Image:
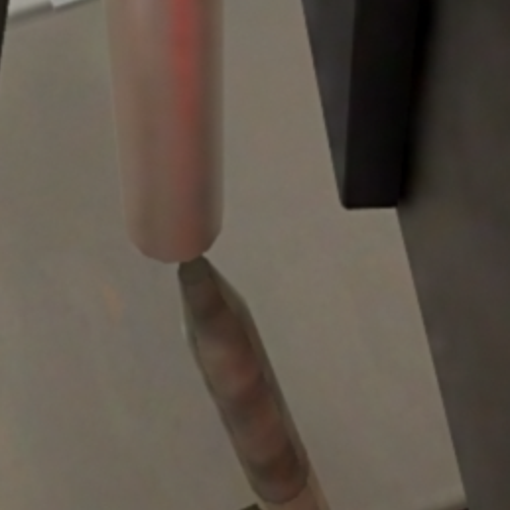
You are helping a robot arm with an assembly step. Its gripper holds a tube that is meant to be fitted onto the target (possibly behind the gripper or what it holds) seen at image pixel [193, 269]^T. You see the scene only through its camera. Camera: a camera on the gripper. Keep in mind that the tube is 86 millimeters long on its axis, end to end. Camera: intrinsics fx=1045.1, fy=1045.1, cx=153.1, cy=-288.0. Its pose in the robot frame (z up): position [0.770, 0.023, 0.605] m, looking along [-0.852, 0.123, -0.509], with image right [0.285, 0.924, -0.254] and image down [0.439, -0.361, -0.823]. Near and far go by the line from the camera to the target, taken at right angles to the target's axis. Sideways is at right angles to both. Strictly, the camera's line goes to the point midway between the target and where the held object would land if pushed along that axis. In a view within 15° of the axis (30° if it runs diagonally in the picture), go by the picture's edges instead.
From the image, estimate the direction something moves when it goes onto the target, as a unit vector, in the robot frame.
[0.00, 0.00, -1.00]
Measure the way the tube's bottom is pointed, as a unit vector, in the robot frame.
[-0.11, -0.20, -0.98]
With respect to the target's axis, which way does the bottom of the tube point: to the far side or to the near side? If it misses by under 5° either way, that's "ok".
far side
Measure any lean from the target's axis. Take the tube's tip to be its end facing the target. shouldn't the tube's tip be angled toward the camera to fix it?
yes
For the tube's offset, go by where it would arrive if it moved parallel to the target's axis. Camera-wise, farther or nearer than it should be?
Farther
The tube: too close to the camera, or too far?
Too far
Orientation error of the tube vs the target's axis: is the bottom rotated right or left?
left
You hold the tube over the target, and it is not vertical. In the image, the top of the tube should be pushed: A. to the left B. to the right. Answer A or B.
A
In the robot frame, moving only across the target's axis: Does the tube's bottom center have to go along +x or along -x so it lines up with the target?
+x
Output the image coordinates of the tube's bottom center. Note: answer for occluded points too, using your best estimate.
(173, 213)
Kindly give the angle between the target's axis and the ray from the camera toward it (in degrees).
32°
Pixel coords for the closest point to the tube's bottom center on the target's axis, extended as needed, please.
(182, 242)
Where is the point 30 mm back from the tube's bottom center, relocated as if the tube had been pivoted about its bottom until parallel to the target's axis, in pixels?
(103, 49)
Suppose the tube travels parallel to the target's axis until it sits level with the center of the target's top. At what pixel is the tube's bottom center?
(184, 239)
